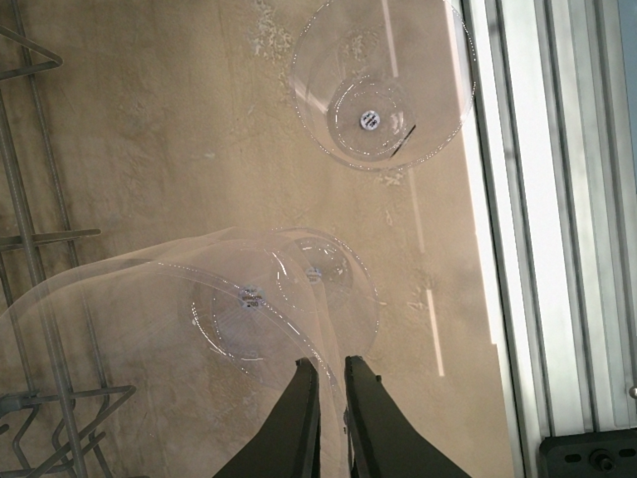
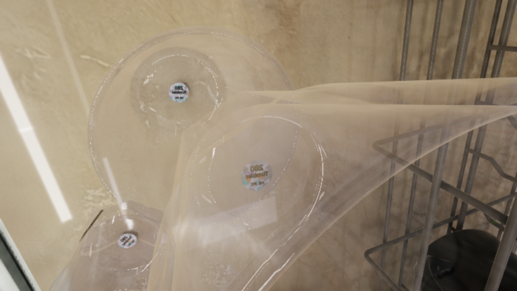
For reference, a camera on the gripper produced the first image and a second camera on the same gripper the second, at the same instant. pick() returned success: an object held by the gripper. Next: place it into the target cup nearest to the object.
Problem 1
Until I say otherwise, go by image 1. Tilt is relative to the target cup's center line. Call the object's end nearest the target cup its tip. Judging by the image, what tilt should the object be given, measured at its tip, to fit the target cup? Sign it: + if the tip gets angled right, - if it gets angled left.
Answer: 2°
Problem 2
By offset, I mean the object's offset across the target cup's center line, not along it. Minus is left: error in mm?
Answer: -16.2 mm
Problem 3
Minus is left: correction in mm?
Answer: 16.2 mm
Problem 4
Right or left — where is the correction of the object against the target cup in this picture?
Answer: Right
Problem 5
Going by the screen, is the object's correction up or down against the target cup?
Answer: The correction is down on the screen.
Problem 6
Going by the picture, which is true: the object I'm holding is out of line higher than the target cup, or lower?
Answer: higher
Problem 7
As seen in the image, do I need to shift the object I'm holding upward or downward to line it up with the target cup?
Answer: downward
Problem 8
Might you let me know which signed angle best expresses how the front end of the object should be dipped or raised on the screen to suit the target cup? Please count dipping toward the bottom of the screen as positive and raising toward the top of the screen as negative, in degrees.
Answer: +6°
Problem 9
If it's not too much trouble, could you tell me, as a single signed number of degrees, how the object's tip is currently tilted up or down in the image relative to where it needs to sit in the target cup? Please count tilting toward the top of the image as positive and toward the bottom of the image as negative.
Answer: +6°
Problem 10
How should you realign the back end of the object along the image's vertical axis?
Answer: Tilt it up
